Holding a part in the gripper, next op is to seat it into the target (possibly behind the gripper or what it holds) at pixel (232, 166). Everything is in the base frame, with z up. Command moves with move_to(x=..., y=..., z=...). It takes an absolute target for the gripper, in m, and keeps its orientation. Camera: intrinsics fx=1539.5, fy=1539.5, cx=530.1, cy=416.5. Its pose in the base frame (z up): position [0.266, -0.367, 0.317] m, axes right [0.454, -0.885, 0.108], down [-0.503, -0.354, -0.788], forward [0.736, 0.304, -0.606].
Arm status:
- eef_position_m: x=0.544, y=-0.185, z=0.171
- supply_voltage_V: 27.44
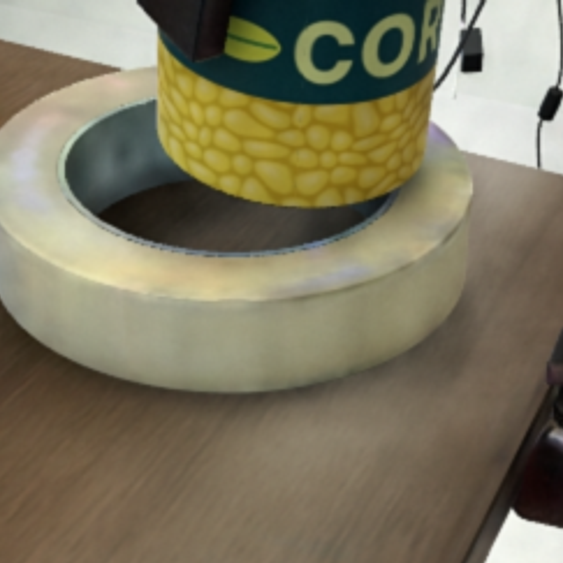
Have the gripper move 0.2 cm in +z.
move_to(x=0.544, y=-0.185, z=0.173)

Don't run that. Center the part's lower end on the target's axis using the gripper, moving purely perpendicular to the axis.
move_to(x=0.529, y=-0.178, z=0.171)
